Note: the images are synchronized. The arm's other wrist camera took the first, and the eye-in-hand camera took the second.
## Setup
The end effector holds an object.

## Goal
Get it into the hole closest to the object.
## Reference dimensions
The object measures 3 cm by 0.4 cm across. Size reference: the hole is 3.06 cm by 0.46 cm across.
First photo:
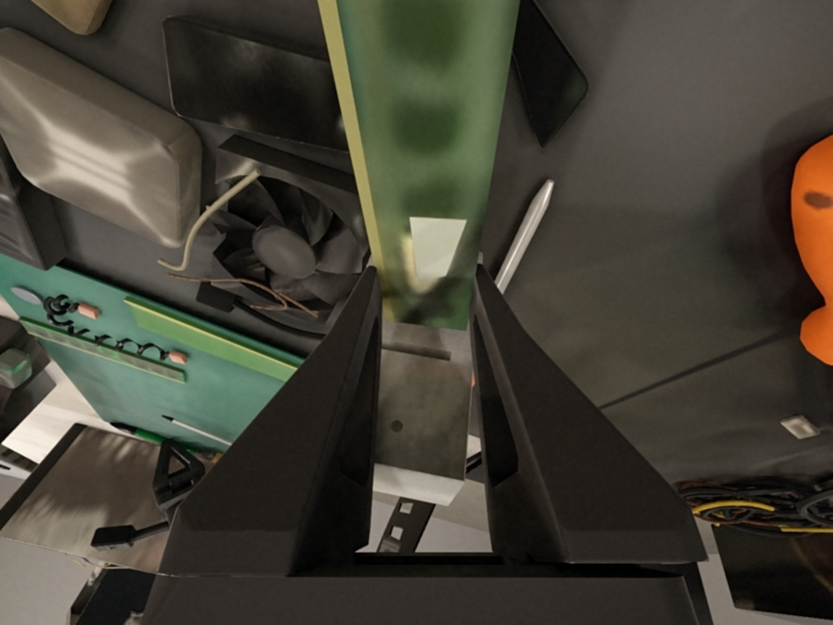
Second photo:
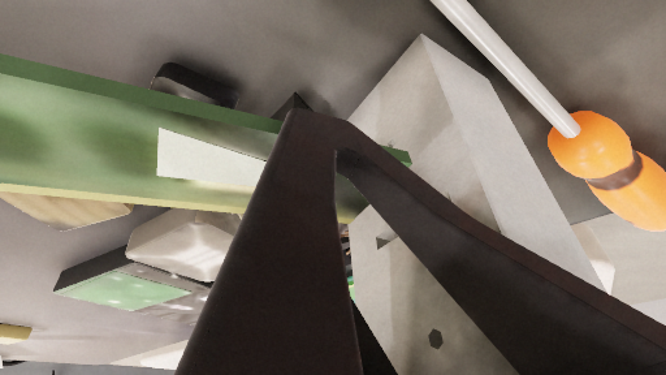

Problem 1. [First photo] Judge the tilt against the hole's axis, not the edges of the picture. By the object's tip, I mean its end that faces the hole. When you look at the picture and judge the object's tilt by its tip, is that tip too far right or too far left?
The tip is too far right.
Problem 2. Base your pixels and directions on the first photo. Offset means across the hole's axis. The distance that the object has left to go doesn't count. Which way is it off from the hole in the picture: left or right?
Right
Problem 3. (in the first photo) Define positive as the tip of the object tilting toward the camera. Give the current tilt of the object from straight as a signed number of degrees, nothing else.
-6
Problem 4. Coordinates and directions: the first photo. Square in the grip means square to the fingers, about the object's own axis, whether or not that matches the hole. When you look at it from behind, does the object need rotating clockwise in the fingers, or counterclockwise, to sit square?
counterclockwise
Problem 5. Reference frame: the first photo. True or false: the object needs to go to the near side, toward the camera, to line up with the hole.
True
